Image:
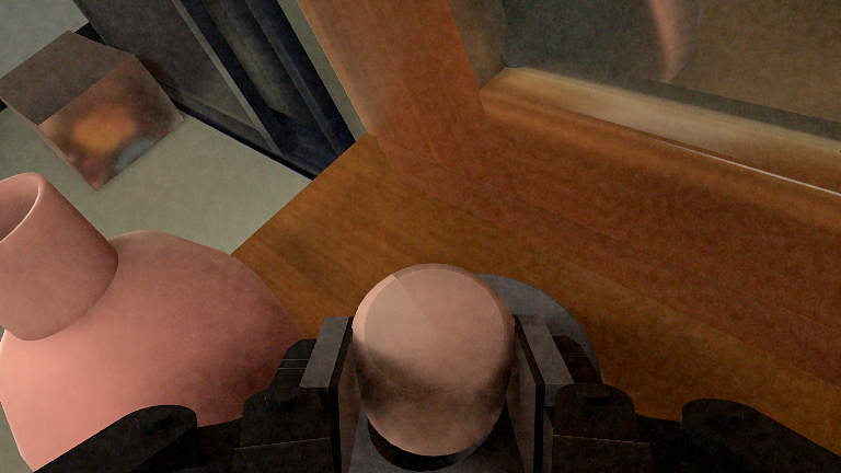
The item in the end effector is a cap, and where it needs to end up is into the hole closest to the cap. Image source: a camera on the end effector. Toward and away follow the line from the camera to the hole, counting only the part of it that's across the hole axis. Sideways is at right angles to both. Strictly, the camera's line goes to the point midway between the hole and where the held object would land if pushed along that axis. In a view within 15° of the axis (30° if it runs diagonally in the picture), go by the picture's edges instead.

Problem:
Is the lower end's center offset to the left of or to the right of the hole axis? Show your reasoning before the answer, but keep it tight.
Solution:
Lower end at [432, 383], hole at [433, 402]
Gap along the axis ≈ 8.3 mm
Pushed straight in, it lands at [444, 401]
Its miss has a component of 10.5 px right
Scale that way ≈ 4.21 px/mm
Offset = 10.5 / 4.21 = 2.5 mm
So: right

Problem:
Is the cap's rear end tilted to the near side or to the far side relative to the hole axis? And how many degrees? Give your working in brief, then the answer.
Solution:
Lower end at [432, 383]
20 mm back along its center line: [433, 345]
If it were straight, that would be at [400, 334]
The difference has a component of 22.8 px to the near side
At about 3.6 px/mm, that's 22.8 / 3.6 = 6.3 mm
Its rear end leans asin(6.3 / 20) = 18° that way, so its lower end points to the far side
So: 18 deg to the near side

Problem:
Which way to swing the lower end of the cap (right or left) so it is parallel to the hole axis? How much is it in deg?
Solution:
13 deg right

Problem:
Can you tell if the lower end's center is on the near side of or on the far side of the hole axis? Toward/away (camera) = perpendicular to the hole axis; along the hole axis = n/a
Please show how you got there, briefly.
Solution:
Lower end at [432, 383], hole at [433, 402]
Gap along the axis ≈ 8.3 mm
Pushed straight in, it lands at [444, 401]
Its miss has a component of 5.5 px to the near side
Scale that way ≈ 3.43 px/mm
Offset = 5.5 / 3.43 = 1.6 mm
So: near side

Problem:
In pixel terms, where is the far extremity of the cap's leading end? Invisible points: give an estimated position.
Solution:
[399, 325]

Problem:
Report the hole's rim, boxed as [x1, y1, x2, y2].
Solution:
[367, 342, 502, 471]

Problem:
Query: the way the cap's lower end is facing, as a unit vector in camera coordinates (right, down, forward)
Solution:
[0.01, 0.57, 0.82]

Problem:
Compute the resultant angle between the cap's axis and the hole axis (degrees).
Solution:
23
